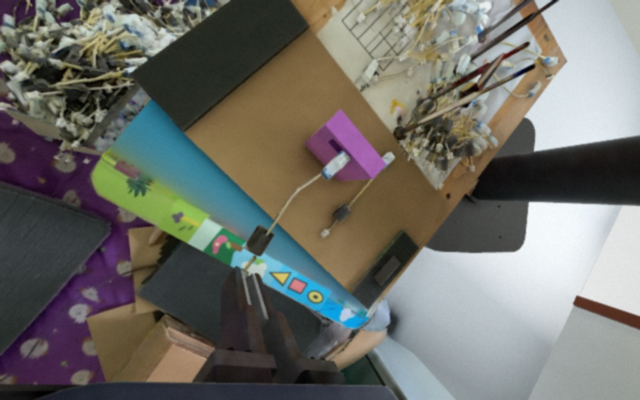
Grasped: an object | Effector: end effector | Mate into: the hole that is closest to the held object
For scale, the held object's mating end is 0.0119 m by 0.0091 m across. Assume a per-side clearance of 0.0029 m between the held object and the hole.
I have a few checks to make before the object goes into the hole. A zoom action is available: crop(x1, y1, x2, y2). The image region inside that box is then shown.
crop(290, 120, 390, 220)
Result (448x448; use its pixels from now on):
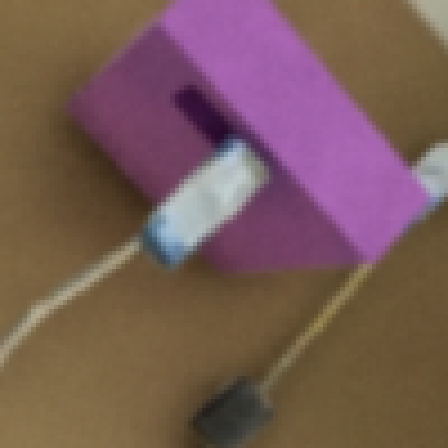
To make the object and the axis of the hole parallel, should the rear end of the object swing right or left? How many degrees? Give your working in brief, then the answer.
Leading end at (246, 158)
50 mm back along its center line: (87, 333)
If it were straight, that would be at (85, 332)
The difference has a component of 1.8 px right
At about 4.99 px/mm, that's 1.8 / 4.99 = 0.4 mm
Its rear end leans asin(0.4 / 50) = 0° that way
Answer: 0 degrees
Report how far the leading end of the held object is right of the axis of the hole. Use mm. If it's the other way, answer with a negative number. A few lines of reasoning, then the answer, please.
Leading end at (246, 158), hole at (208, 121)
Gap along the axis ≈ 2.0 mm
Pushed straight in, it lands at (252, 151)
Its miss has a component of 52.6 px right
Scale that way ≈ 4.74 px/mm
Offset = 52.6 / 4.74 = 11.1 mm
Answer: +11.1
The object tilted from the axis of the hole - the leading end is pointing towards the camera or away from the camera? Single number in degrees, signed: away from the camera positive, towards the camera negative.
+1
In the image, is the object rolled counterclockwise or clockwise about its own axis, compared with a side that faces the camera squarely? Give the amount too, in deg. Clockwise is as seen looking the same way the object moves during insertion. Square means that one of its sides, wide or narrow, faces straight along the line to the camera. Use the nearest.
Can't tell exactly from this view: probably between 23 degrees clockwise and 14 degrees counterclockwise. I'd look again from closer, or from another side.
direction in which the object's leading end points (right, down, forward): [0.66, -0.74, 0.16]
